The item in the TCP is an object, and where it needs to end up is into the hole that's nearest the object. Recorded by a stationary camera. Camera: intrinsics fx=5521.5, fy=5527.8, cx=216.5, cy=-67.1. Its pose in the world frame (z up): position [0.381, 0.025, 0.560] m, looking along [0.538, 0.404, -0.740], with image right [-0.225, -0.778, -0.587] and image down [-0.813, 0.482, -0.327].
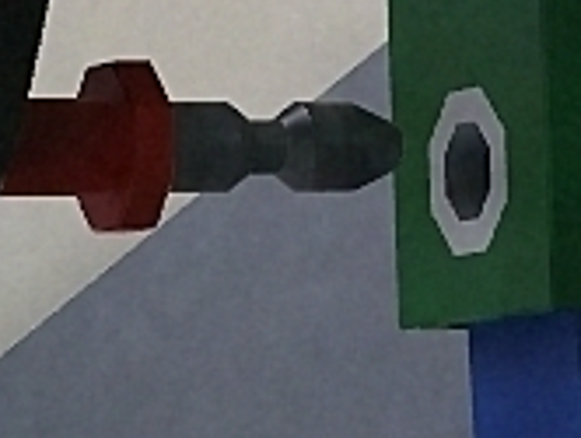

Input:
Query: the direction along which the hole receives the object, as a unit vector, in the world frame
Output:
[0.00, -0.53, -0.85]

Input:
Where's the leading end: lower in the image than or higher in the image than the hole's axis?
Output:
higher

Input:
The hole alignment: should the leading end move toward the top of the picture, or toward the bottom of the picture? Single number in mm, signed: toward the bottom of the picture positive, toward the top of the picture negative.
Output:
+1.6

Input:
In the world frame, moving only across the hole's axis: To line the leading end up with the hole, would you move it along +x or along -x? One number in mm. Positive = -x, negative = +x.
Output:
+1.5

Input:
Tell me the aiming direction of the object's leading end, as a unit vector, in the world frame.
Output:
[0.00, -0.54, -0.84]

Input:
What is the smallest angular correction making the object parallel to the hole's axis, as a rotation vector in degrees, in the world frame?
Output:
[1, 0, 0]

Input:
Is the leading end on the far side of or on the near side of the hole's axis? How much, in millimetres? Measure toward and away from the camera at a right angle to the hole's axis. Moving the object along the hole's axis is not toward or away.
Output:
far side, 0.4 mm
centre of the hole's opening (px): [468, 171]
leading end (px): [396, 147]
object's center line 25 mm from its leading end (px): [50, 147]
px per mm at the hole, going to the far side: 6.8
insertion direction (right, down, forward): [0.91, 0.03, 0.42]
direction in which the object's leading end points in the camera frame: [0.91, 0.02, 0.41]
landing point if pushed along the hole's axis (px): [466, 147]
